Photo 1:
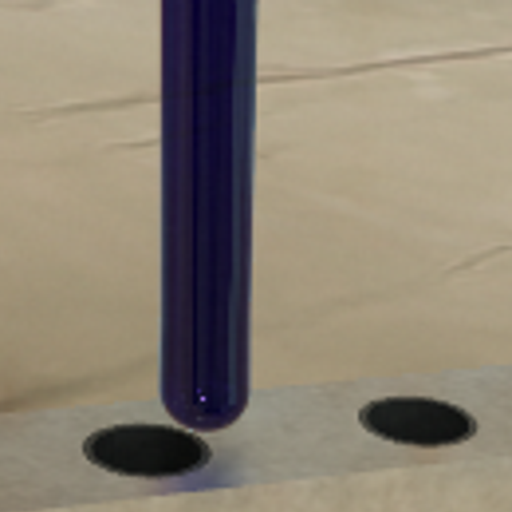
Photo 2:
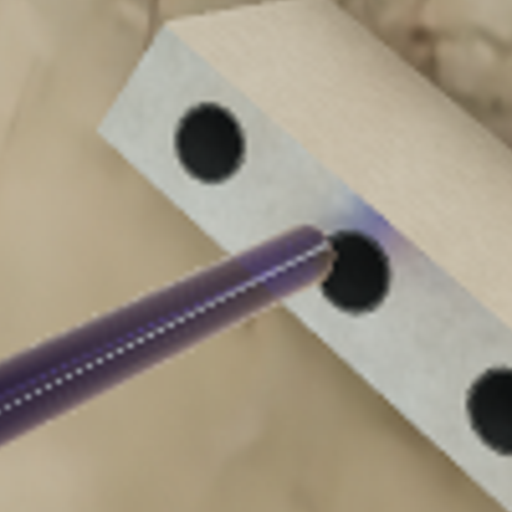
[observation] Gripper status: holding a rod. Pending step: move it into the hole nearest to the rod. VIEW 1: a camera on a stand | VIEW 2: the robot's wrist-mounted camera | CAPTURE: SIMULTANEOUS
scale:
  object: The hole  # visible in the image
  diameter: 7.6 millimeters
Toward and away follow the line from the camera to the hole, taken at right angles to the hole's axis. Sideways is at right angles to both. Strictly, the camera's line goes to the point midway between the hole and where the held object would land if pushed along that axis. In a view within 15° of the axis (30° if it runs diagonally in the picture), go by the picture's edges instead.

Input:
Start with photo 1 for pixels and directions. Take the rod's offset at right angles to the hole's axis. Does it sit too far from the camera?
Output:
Yes.

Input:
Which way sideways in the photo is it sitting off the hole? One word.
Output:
right

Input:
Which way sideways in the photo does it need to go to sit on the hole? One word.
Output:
left

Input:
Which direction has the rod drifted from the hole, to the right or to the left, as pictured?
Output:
It has drifted to the right.
